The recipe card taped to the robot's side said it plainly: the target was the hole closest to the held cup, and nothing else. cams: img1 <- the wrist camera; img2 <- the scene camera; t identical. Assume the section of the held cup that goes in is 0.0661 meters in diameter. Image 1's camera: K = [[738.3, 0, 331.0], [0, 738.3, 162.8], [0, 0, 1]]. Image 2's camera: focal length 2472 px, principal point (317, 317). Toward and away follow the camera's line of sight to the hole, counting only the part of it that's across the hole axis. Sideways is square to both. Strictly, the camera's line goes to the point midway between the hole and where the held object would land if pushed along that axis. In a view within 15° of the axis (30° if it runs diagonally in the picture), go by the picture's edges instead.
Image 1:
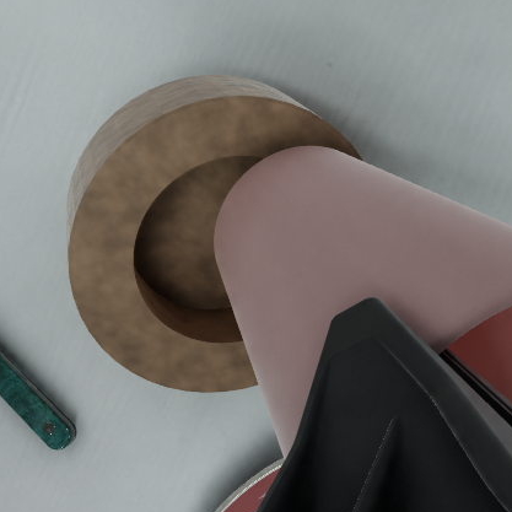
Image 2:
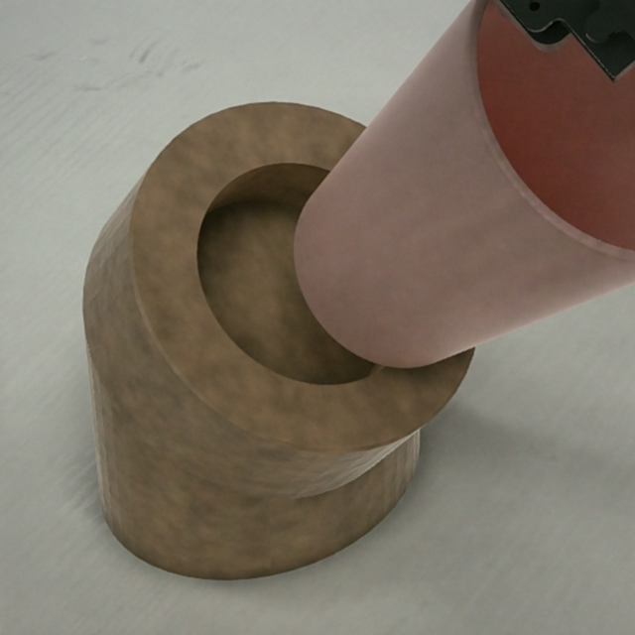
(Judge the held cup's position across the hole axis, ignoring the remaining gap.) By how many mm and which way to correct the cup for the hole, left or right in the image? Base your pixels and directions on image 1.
21.1 mm left
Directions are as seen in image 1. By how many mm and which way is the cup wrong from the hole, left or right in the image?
21.1 mm right
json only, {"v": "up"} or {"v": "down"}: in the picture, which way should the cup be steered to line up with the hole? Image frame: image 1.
{"v": "down"}
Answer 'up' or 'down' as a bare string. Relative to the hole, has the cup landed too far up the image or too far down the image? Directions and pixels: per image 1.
up
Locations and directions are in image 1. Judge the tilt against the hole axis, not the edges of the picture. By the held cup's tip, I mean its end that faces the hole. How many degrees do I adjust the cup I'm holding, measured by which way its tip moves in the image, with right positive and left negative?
3.3°
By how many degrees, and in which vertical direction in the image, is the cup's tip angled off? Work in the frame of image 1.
2.4° up
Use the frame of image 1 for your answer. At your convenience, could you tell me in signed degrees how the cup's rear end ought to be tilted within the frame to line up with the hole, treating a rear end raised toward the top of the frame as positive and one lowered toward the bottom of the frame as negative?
+2.4°
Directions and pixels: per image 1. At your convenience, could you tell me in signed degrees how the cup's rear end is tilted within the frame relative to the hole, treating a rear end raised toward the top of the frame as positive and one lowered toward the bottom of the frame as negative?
-2.4°
